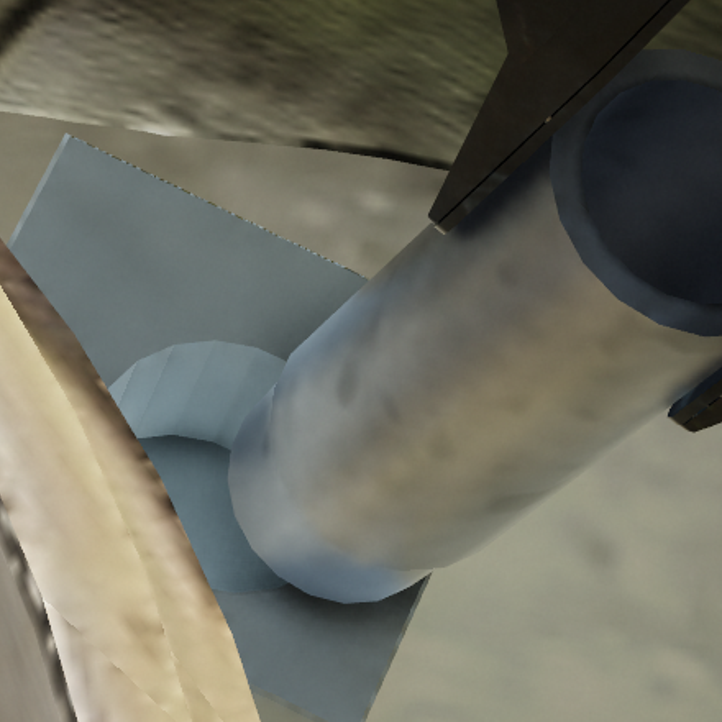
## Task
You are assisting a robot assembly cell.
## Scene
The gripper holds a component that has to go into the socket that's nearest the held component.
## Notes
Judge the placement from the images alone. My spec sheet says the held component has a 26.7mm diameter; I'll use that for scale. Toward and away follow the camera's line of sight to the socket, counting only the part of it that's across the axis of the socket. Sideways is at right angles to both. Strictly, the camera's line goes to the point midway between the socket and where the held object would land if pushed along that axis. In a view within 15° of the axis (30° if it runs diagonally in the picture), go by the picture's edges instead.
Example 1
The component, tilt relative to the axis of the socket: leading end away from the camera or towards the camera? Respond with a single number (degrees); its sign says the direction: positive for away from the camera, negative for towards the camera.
1
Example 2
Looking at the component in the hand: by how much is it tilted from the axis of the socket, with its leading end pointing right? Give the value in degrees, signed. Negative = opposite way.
-11
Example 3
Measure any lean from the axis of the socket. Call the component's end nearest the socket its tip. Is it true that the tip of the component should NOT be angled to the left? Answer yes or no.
yes
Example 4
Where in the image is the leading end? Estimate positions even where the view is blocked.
[338, 490]
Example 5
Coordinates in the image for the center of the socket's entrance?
[225, 464]
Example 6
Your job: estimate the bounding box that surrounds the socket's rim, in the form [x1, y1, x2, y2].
[88, 341, 361, 591]
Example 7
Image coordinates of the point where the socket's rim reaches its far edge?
[281, 357]
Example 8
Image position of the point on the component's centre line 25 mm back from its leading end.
[439, 404]
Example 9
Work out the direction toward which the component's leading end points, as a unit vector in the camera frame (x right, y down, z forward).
[-0.31, 0.34, 0.89]
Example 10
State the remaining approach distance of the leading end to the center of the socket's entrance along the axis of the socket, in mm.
3.7 mm
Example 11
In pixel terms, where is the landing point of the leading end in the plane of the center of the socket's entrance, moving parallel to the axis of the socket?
[329, 506]
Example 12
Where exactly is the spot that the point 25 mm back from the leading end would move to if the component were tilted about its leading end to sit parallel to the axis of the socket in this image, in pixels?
[399, 378]
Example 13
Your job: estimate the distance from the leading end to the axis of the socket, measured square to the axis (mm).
11.4
